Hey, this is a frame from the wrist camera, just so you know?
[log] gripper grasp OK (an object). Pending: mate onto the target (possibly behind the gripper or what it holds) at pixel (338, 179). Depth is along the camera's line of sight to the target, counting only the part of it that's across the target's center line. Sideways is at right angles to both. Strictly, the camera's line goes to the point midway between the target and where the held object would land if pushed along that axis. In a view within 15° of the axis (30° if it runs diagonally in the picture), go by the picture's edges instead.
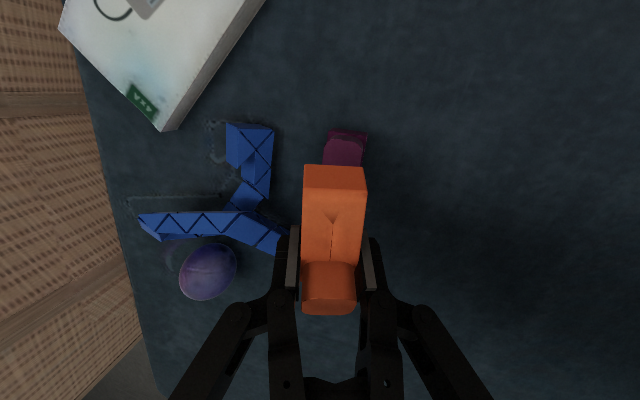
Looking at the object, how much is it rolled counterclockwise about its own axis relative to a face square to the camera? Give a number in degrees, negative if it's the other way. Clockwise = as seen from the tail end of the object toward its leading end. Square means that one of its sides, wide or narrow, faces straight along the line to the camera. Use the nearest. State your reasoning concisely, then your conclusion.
Across its leading end, its midline runs from (303, 202) to (353, 205)
Square to the camera, that would run from (303, 204) to (353, 203)
So it's rolled about 7° clockwise
So: -7
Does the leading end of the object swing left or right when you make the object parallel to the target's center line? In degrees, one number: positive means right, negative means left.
19
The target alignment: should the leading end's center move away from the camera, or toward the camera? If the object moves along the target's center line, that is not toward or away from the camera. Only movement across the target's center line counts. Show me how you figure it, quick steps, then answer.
Leading end at (328, 204), target at (338, 179)
Gap along the axis ≈ 41.0 mm
Pushed straight on, it lands at (337, 181)
Its miss has a component of 2.4 px away from the camera
Scale that way ≈ 1.21 px/mm
Offset = 2.4 / 1.21 = 2.0 mm
So: toward
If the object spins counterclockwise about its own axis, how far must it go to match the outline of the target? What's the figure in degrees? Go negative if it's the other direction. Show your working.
Across its leading end, its midline runs from (303, 202) to (353, 205)
Matched to the target, that would run from (303, 203) to (353, 205)
So it's rolled about 0°
So: 0
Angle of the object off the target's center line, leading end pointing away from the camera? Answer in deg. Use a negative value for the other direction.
-20
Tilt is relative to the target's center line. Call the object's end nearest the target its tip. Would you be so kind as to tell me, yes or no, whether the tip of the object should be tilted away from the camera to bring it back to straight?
Yes
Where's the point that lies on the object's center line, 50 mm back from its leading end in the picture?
(330, 283)
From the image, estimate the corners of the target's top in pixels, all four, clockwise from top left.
(324, 136), (364, 143), (350, 216), (316, 210)
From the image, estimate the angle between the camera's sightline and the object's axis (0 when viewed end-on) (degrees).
50°
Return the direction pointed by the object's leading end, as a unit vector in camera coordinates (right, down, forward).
[0.00, -0.76, 0.65]
